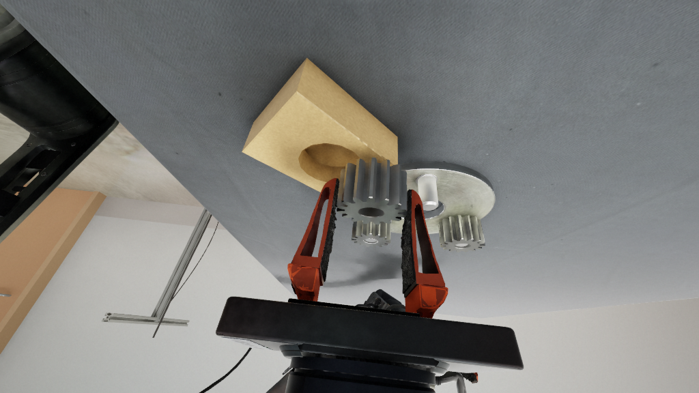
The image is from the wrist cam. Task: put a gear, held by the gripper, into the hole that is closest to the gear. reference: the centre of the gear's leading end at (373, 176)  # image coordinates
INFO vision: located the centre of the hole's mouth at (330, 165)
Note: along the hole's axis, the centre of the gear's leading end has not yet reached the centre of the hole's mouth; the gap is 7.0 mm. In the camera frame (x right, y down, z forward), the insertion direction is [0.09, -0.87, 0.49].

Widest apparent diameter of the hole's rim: 65 px
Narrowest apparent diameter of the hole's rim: 38 px
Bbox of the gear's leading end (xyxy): [340, 157, 406, 191]
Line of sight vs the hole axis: 54°
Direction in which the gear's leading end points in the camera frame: [0.09, -0.90, 0.43]
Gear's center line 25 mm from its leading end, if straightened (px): (371, 211)
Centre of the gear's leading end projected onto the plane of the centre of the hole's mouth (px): (373, 167)
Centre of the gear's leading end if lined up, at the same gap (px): (329, 174)
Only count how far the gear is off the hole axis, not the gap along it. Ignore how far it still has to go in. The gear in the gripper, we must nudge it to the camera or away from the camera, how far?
Away from the camera, 3 mm.
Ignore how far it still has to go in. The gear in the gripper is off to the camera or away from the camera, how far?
To the camera, 3 mm.
